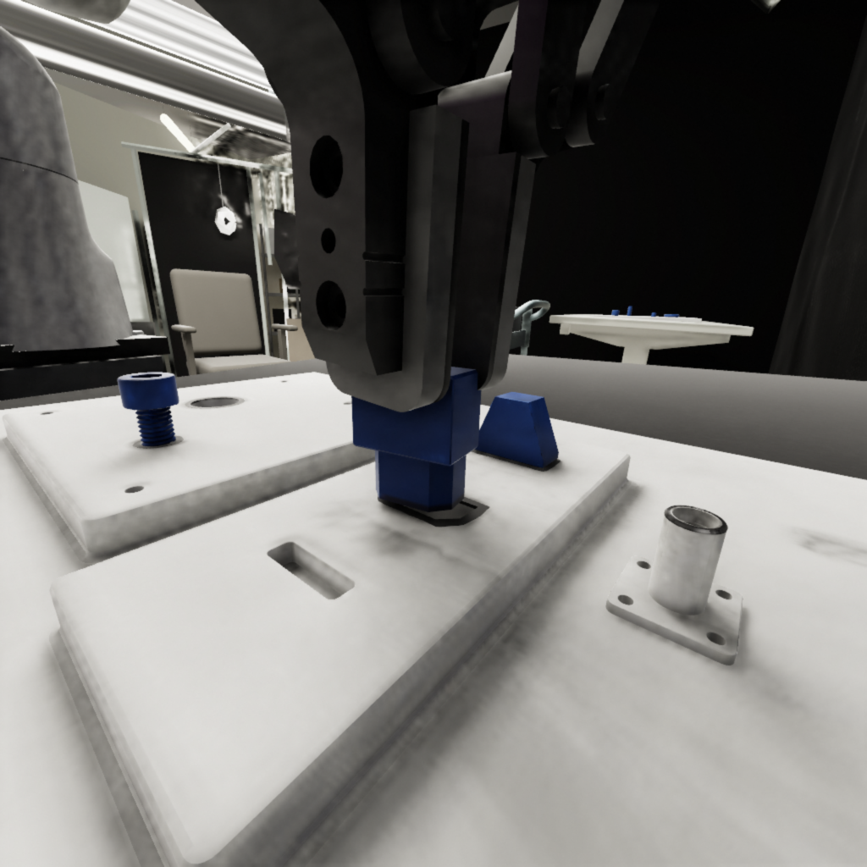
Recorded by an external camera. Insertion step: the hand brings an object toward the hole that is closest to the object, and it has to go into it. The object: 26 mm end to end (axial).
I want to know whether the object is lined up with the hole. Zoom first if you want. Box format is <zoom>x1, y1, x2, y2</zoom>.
<zoom>300, 360, 510, 570</zoom>
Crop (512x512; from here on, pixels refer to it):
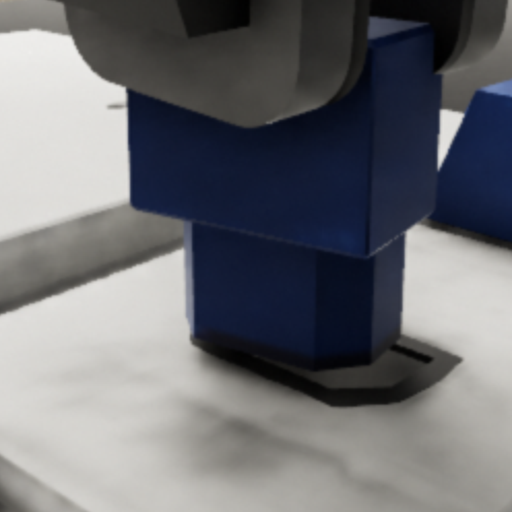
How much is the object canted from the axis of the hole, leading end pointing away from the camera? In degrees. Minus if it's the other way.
-1
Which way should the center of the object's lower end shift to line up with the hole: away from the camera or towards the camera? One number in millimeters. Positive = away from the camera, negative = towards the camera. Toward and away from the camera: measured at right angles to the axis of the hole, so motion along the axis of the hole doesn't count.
+2.1
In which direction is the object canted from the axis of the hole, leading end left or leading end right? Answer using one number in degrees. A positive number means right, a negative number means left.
0
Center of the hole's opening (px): (312, 344)
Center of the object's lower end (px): (281, 333)
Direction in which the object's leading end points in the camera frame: [-0.02, 0.96, 0.29]
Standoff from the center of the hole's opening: 2.1 mm
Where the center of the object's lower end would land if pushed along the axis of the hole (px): (281, 355)
